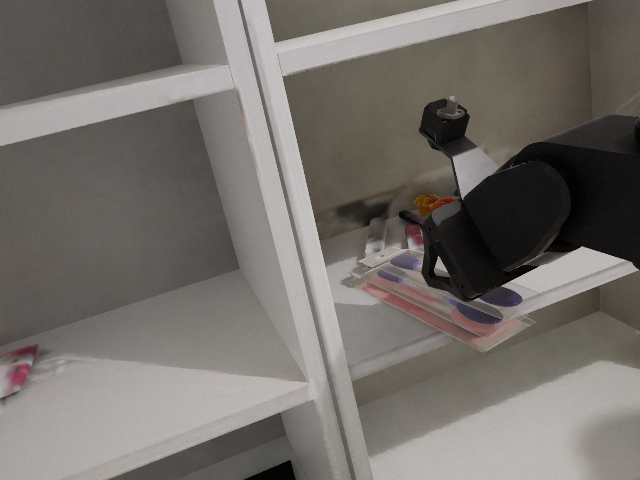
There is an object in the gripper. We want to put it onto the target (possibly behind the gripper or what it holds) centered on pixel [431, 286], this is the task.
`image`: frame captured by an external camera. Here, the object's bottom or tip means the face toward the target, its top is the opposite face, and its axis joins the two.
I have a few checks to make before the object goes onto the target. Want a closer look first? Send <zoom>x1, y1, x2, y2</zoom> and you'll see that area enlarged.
<zoom>340, 170, 580, 410</zoom>
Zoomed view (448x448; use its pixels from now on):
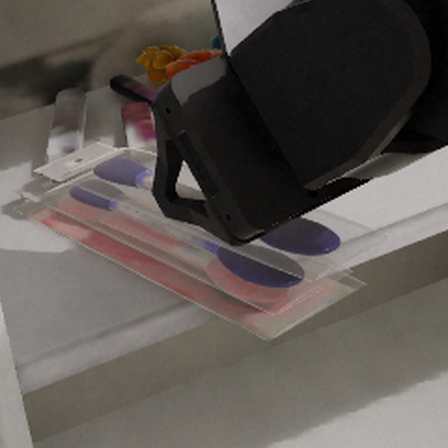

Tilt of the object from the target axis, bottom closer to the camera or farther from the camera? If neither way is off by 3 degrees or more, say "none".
none

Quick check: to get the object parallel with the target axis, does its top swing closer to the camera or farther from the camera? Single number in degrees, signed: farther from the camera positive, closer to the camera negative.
-1

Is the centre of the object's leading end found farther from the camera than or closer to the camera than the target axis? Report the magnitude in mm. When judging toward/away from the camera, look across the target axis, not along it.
Farther, 7.7 mm

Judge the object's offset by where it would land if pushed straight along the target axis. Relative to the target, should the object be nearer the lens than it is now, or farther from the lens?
Nearer
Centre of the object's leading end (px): [182, 202]
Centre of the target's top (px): [170, 216]
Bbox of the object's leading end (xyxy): [33, 144, 380, 285]
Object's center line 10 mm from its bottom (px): [179, 183]
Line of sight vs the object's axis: 64 degrees
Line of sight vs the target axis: 63 degrees
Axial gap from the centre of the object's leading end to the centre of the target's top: 2.9 mm
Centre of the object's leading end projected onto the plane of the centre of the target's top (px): [183, 207]
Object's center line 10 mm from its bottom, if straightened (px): [179, 183]
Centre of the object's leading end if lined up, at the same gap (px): [170, 211]
